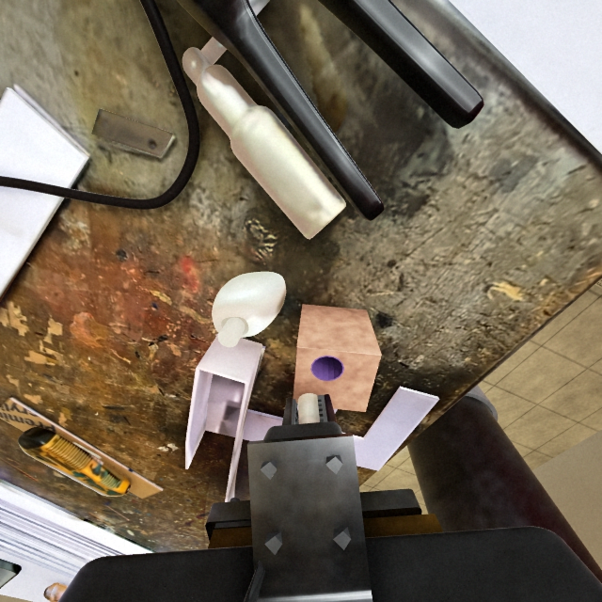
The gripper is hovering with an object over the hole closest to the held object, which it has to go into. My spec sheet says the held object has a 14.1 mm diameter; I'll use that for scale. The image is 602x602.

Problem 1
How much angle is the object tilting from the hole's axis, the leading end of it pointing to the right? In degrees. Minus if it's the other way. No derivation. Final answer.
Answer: -4.0
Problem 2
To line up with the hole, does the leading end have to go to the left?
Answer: no
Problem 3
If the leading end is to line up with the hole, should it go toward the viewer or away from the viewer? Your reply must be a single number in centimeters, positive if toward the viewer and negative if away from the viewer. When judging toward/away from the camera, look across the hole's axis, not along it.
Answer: 1.70
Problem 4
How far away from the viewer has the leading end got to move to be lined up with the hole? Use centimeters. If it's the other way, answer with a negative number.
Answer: -1.70
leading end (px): [309, 401]
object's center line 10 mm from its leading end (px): [309, 414]
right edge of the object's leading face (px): [320, 401]
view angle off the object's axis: 46.9°
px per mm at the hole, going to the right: 1.6
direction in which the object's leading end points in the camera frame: [0.00, -0.42, 0.91]
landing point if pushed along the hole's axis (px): [309, 387]
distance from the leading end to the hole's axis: 2.04 cm
